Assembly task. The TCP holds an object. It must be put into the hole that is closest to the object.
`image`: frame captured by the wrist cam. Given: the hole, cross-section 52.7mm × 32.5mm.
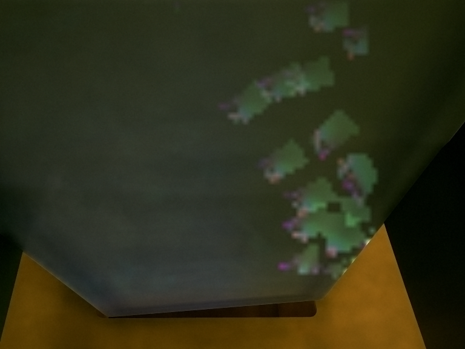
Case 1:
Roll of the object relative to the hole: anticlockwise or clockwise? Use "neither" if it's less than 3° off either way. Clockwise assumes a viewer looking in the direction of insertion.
neither
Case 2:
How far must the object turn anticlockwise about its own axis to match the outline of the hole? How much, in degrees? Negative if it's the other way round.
-2
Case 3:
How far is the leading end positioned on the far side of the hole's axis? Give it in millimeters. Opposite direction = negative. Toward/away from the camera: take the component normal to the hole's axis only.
-2
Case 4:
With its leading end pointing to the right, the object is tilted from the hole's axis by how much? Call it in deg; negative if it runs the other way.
+5
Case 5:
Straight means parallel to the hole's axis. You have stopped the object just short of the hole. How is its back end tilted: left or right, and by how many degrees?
Left, 5°
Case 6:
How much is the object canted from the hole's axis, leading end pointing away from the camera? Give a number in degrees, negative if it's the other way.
+16
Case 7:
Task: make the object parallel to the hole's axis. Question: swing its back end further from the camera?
yes
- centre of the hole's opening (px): [207, 257]
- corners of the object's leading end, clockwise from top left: [107, 194], [307, 179], [326, 300], [103, 318]
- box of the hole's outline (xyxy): [94, 202, 318, 318]
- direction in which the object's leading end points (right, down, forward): [0.00, 0.42, 0.91]
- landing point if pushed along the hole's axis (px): [208, 263]
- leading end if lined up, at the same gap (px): [211, 238]
